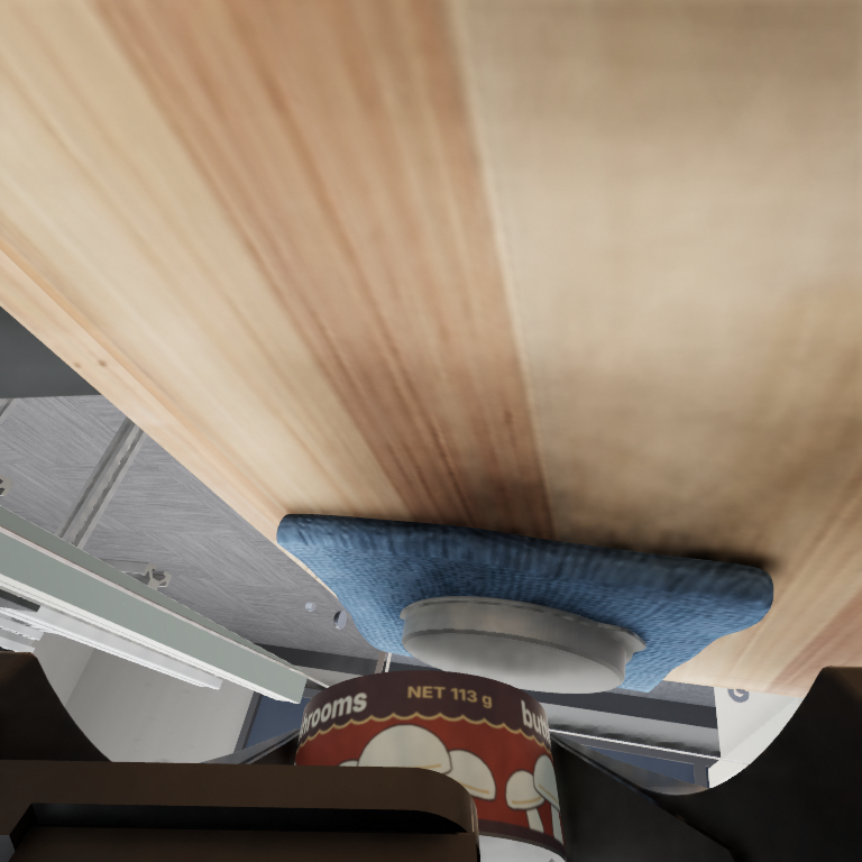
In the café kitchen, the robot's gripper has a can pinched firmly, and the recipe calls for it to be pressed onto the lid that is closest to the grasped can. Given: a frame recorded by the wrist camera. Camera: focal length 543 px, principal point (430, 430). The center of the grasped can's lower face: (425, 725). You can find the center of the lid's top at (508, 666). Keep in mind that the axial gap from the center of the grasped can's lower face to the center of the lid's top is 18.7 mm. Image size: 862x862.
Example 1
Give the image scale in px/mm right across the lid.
3.6

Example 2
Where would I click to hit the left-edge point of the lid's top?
(400, 646)

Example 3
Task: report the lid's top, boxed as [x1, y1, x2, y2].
[401, 632, 625, 694]

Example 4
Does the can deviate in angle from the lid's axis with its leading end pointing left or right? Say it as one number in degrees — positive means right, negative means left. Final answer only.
-10

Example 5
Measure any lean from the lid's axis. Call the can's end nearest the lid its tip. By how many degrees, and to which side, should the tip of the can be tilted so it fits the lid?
10° to the right

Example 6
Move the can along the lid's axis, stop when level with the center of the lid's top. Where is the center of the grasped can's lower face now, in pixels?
(437, 653)

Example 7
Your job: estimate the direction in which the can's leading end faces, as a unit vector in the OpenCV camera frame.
[0.01, -0.66, 0.75]

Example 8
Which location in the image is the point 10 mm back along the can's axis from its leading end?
(424, 766)

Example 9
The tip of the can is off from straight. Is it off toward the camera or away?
away

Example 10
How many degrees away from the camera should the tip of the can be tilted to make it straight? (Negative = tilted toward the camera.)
-14°
